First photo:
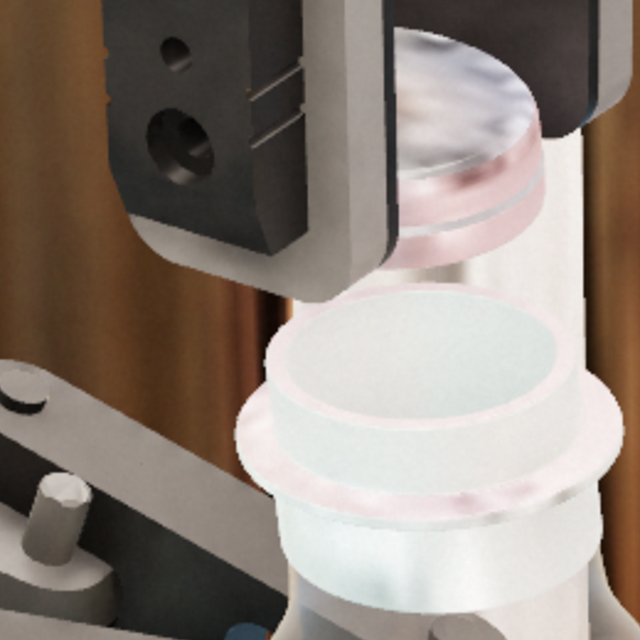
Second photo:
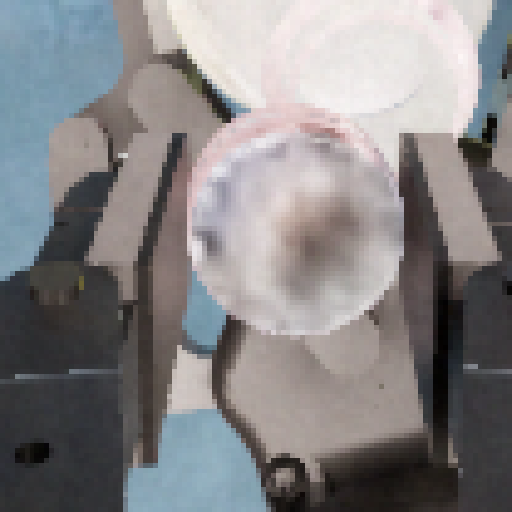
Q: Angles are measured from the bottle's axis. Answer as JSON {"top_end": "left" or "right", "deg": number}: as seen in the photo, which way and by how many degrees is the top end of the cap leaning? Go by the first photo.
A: {"top_end": "right", "deg": 4}
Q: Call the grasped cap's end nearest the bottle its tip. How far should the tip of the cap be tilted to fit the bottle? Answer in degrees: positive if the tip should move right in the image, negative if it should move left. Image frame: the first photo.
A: +4°
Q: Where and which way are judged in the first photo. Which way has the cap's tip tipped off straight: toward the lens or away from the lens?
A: Away from the lens, by 2°.
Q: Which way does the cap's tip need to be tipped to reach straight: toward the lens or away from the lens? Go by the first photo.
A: Toward the lens, by 2°.
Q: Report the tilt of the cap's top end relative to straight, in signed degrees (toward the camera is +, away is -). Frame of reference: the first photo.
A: +2°
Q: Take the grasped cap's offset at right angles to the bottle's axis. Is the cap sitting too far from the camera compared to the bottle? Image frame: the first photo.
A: Yes
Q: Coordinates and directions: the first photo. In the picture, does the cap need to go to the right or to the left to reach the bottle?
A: It needs to go to the right.
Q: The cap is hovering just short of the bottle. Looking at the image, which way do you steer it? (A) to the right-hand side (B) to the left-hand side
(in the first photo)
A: A
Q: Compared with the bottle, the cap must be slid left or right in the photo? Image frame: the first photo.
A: Right
